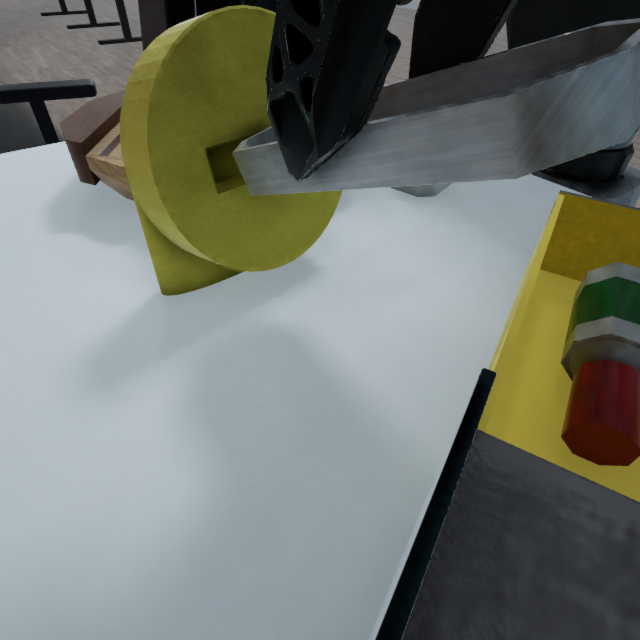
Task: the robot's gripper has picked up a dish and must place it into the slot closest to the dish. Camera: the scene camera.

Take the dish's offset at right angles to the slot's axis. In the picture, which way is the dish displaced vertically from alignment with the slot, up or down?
Up
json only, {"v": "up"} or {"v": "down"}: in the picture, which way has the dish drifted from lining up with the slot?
{"v": "up"}
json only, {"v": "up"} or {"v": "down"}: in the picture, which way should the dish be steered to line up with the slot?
{"v": "down"}
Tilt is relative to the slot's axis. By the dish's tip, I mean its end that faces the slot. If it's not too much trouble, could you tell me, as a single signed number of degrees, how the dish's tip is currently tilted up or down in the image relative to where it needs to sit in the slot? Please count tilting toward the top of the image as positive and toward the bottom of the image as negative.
-7°
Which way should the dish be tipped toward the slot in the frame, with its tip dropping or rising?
rising
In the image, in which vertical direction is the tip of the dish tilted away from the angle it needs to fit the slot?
Down
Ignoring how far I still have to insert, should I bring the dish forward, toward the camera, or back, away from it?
I should bring it back.
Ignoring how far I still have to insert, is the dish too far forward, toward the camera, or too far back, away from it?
It's too far forward.
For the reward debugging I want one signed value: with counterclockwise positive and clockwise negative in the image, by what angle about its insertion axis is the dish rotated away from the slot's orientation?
8°
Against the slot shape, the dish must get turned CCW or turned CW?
CW
